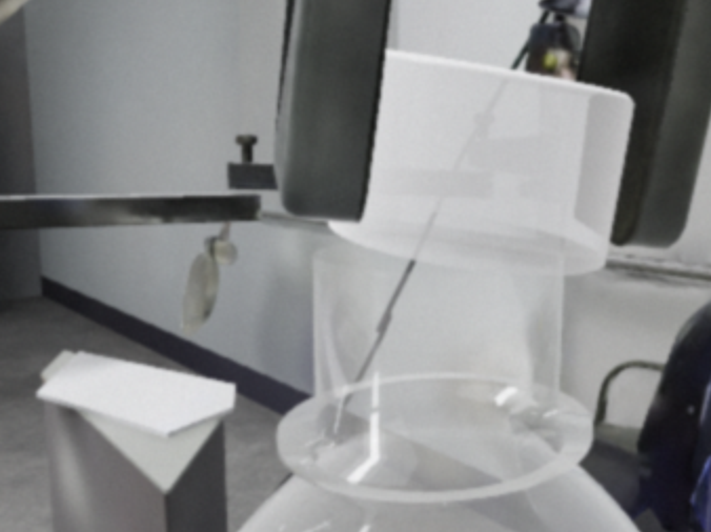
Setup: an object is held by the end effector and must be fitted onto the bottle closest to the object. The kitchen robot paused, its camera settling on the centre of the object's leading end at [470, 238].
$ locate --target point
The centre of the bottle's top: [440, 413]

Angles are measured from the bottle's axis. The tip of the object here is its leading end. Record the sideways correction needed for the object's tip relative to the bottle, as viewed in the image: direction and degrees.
Right, 7°
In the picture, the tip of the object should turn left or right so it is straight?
right
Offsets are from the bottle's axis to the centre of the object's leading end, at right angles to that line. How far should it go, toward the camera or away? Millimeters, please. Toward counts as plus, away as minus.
+2.5 mm
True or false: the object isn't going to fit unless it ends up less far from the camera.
True
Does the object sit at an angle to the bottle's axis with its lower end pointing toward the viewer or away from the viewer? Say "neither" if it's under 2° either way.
Away
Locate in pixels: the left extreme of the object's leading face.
[330, 219]
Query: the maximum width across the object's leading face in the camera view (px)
280
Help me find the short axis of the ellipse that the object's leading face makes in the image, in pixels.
53
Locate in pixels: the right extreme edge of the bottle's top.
[591, 410]
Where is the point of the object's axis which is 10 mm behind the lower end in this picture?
[484, 146]
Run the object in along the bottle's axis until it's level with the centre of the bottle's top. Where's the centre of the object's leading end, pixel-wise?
[468, 405]
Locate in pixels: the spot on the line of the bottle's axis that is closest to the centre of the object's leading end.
[441, 241]
